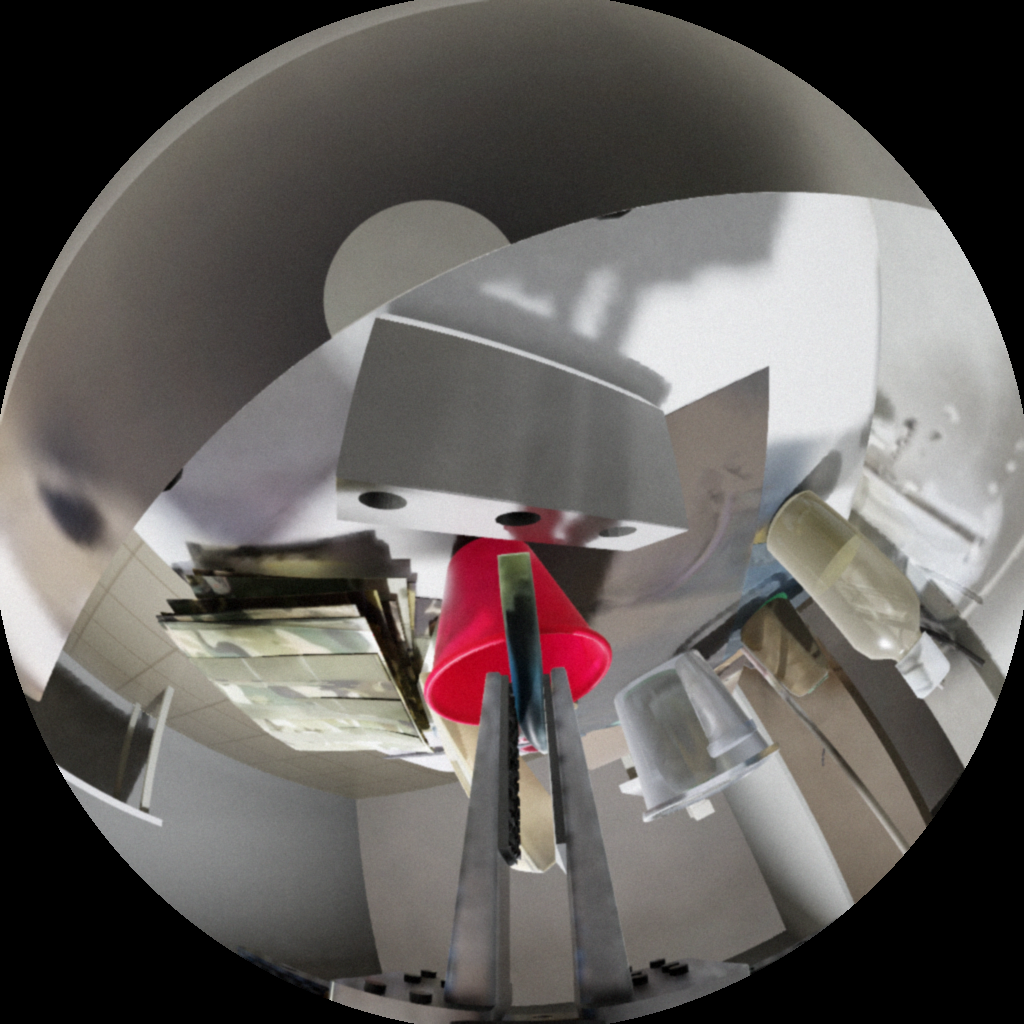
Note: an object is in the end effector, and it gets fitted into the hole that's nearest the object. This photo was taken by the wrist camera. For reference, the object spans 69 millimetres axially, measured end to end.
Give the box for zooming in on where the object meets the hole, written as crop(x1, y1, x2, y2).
crop(390, 480, 640, 730)
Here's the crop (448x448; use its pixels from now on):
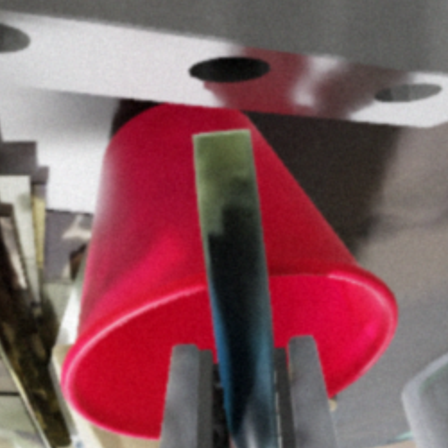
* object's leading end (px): (221, 132)
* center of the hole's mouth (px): (229, 70)
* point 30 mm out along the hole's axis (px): (234, 267)
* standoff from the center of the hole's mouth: 9 mm
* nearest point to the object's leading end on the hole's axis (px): (230, 124)
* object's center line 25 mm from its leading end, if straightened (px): (225, 291)
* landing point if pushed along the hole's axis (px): (220, 80)
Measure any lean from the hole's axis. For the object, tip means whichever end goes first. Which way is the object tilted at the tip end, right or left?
Left
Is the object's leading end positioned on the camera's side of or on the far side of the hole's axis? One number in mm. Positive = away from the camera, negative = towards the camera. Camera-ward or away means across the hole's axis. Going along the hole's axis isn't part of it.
5
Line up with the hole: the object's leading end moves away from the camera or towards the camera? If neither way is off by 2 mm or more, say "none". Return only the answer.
towards
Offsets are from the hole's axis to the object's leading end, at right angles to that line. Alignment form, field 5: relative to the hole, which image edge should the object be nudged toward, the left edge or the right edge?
Right edge
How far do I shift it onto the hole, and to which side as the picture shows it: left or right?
2 mm to the right
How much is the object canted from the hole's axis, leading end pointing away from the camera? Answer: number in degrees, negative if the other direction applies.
-17.3
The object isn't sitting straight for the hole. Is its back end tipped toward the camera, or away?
Away
